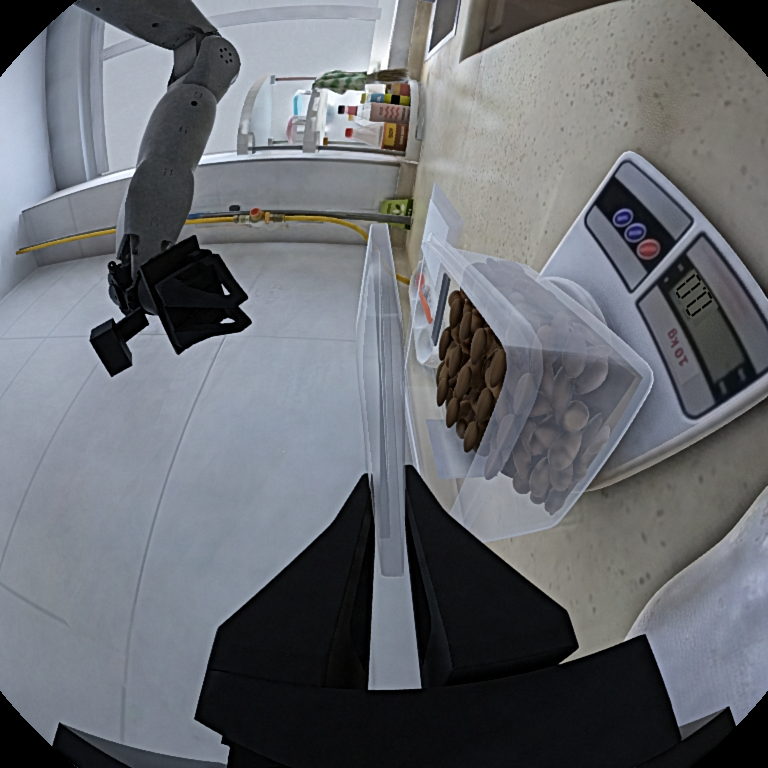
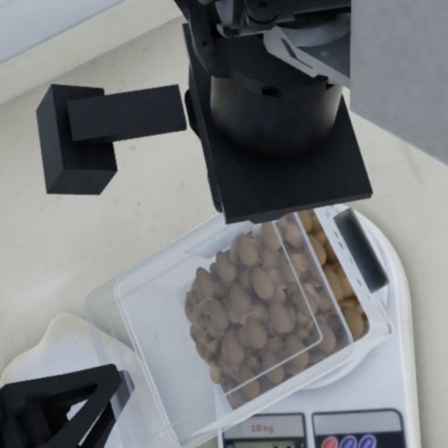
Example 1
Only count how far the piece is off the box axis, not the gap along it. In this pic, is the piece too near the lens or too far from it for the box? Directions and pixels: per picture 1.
Too near
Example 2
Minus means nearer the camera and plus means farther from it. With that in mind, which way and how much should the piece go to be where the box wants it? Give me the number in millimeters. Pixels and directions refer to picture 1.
+14.0 mm
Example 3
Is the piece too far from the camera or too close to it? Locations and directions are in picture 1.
Too close to the camera, by 14.0 mm.
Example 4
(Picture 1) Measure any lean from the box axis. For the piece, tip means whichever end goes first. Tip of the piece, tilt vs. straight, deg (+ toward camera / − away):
7.0°
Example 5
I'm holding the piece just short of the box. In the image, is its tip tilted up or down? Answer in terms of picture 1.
Up
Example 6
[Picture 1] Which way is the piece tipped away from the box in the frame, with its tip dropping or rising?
rising
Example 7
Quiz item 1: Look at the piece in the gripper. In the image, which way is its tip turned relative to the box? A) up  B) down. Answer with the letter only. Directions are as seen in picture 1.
A
